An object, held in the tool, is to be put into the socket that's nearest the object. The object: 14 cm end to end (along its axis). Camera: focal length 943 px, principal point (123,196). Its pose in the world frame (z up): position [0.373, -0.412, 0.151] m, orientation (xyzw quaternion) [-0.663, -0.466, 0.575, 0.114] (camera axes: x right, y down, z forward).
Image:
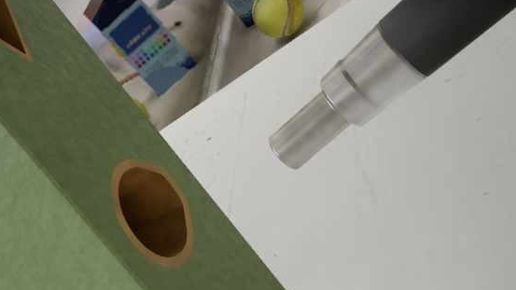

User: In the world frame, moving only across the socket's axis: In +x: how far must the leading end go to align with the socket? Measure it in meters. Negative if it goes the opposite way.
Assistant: 0.0005
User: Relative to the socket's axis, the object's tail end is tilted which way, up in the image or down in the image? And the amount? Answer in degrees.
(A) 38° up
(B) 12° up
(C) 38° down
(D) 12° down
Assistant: B
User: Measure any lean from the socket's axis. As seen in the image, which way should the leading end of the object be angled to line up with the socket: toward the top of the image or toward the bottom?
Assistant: top
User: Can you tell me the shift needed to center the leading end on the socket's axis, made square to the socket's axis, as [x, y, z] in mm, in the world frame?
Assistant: [0.5, -0.1, 2.1]
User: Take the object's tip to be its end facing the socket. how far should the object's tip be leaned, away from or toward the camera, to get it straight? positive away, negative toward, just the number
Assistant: +7°
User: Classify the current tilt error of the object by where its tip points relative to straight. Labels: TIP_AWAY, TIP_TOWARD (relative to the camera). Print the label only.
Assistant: TIP_TOWARD
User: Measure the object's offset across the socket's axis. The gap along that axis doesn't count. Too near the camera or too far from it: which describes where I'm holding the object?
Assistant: Too far from it.
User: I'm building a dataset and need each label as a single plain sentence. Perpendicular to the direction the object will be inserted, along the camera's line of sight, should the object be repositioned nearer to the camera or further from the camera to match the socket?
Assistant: It should be repositioned nearer to the camera.
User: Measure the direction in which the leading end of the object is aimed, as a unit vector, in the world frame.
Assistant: [-0.04, -0.99, -0.14]
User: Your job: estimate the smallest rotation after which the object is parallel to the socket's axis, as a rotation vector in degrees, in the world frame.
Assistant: [-8, 2, -12]
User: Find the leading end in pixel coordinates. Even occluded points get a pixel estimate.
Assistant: (282,154)
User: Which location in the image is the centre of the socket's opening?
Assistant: (154,210)
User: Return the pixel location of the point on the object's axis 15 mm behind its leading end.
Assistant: (362,85)
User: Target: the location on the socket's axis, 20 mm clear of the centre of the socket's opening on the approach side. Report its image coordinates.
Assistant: (254,156)
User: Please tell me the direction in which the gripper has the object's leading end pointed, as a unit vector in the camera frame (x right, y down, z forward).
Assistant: [-0.65, 0.61, 0.46]
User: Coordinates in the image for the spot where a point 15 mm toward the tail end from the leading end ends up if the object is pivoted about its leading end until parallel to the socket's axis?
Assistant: (371,106)
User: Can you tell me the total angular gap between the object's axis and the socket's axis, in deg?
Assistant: 14
